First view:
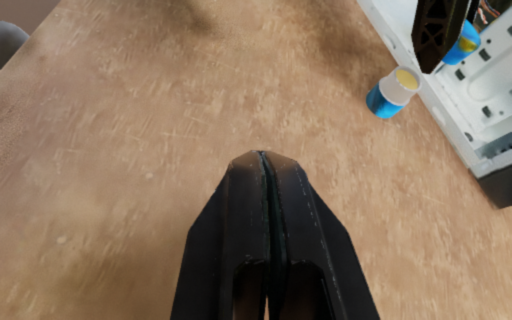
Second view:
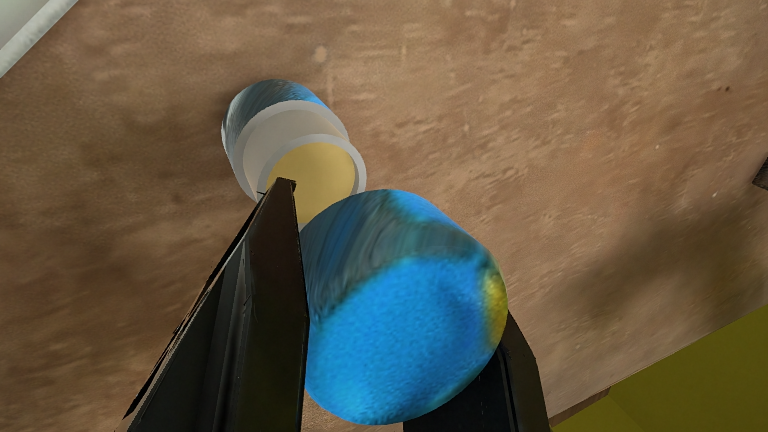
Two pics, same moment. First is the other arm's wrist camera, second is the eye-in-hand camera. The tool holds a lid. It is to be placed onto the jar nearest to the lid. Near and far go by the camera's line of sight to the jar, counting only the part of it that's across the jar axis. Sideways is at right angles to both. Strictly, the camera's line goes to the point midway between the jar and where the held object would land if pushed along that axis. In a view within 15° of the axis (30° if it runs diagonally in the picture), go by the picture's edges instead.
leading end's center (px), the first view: [440, 47]
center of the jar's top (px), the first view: [408, 78]
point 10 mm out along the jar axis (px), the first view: [416, 70]
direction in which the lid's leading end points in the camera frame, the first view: [-0.40, 0.42, 0.81]
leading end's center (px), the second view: [371, 275]
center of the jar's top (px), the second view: [314, 187]
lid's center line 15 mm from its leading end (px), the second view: [405, 326]
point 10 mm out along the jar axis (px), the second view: [328, 208]
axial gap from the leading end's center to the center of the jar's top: 34.5 mm
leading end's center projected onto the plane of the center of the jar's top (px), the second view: [312, 187]
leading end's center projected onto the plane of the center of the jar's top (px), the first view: [408, 78]
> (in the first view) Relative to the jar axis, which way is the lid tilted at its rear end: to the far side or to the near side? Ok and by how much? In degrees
far side, 7°
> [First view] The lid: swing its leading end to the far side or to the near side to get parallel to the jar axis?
far side
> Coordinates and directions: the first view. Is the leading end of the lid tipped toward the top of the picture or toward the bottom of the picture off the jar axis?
up
